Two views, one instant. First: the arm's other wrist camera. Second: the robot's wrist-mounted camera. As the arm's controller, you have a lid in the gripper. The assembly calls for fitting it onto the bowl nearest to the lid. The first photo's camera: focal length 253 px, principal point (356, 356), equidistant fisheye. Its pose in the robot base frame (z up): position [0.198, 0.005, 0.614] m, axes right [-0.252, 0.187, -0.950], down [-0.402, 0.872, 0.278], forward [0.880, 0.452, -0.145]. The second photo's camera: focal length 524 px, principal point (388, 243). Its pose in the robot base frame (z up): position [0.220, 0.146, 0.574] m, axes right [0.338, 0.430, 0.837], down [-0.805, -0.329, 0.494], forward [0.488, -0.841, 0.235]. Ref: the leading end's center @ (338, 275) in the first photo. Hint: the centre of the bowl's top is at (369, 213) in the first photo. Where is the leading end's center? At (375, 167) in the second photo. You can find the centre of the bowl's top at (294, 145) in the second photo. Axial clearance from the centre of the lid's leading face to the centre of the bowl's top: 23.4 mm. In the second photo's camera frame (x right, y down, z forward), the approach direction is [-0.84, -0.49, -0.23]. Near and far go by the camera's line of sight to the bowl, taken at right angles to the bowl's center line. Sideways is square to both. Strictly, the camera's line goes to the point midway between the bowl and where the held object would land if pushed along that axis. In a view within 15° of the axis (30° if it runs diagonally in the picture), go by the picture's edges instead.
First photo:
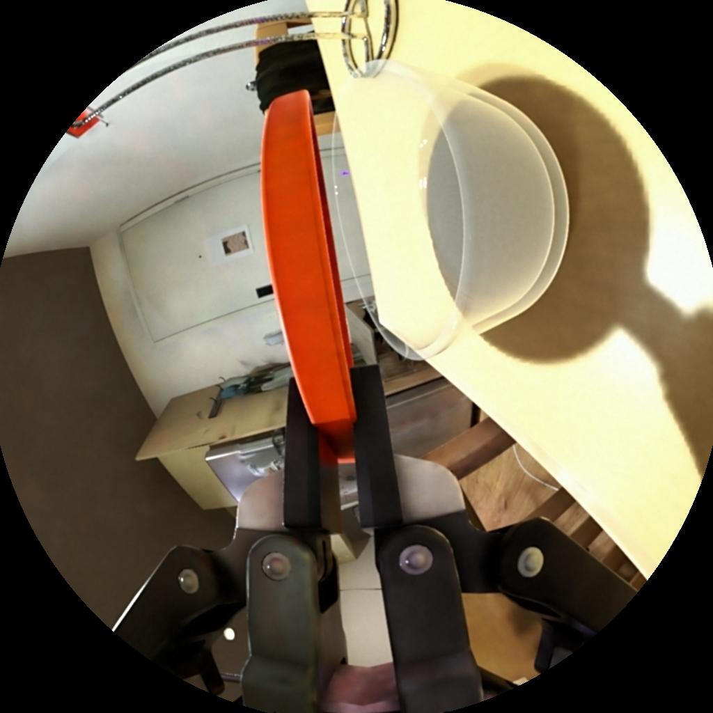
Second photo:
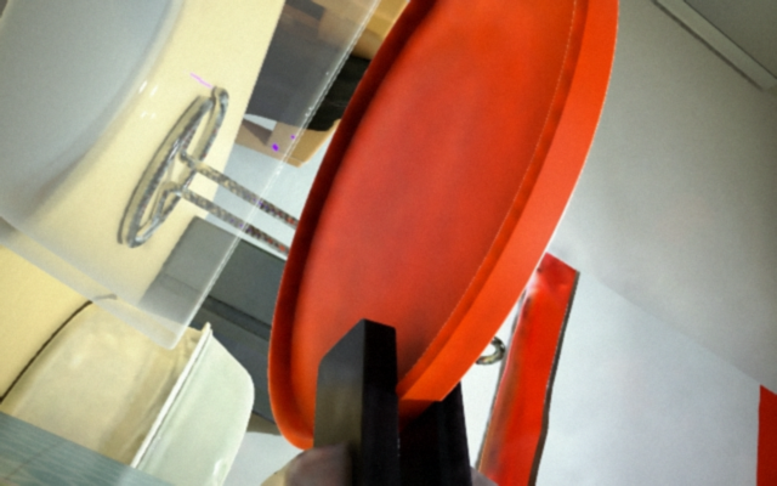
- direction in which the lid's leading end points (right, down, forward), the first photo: [0.99, -0.16, 0.01]
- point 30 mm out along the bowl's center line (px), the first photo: (309, 224)
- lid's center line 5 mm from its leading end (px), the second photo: (389, 174)
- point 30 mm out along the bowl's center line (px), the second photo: (369, 191)
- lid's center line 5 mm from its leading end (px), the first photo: (327, 276)

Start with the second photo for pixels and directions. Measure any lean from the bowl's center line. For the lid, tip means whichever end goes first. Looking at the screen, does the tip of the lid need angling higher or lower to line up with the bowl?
Higher

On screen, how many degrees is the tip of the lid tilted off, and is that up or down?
6.6°, down
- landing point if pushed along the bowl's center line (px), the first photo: (385, 264)
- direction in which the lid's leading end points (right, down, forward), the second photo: [-0.86, -0.36, -0.36]

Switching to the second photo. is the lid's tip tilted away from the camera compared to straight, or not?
no
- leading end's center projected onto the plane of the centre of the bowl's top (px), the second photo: (306, 124)

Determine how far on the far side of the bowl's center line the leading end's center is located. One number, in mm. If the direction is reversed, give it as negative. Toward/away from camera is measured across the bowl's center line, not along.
-27.1
